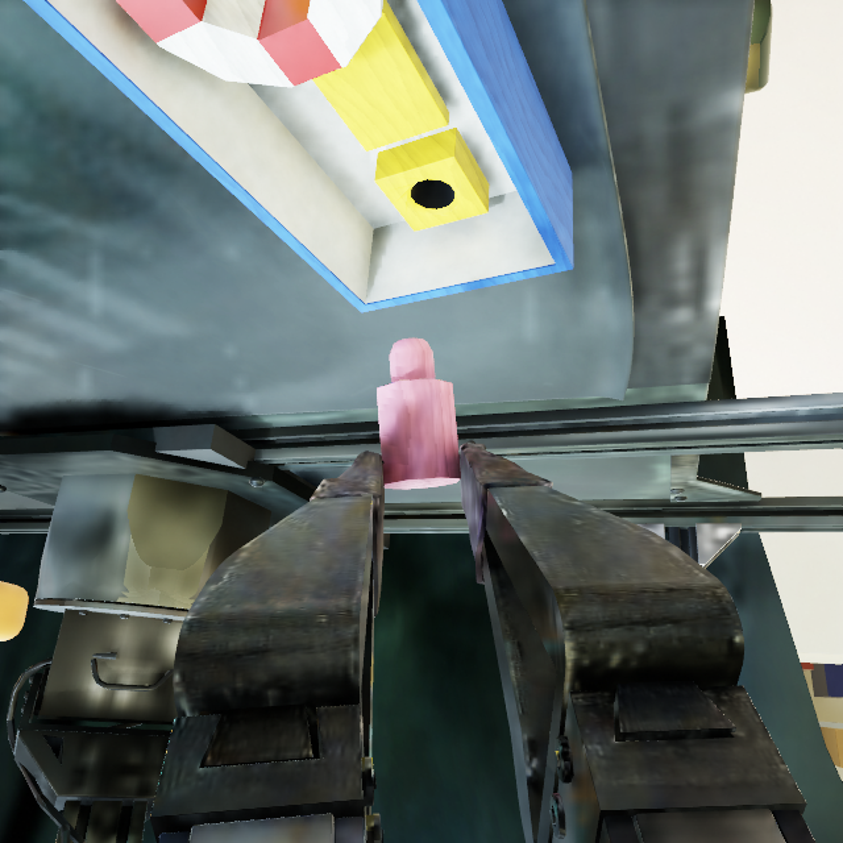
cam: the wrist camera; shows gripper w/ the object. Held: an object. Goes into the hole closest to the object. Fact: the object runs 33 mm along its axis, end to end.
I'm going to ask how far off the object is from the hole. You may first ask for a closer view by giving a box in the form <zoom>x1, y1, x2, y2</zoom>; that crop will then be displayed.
<zoom>190, 60, 640, 510</zoom>
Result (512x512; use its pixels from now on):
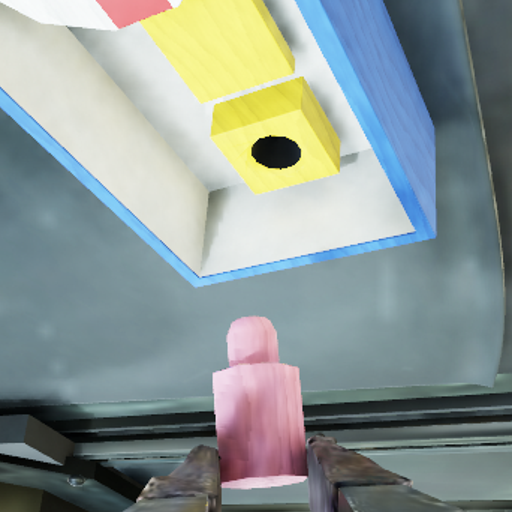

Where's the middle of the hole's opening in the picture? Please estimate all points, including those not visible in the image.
(276, 156)

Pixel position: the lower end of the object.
(250, 322)

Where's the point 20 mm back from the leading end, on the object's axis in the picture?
(258, 417)

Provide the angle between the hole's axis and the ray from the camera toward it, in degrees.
51

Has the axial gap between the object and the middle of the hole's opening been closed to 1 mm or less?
no

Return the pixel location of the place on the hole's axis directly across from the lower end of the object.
(263, 322)

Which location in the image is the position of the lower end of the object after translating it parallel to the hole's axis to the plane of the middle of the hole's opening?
(264, 156)

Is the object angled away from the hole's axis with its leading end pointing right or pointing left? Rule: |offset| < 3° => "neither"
left

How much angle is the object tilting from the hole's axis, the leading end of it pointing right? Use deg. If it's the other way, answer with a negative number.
-9

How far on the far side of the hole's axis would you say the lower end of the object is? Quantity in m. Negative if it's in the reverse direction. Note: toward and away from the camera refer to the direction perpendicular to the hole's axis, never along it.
0.0005

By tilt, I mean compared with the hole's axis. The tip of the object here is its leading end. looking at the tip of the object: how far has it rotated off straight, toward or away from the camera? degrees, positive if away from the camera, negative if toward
-9°

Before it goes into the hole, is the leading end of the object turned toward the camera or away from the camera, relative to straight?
toward

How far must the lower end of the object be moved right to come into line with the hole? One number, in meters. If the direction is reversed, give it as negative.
0.0027
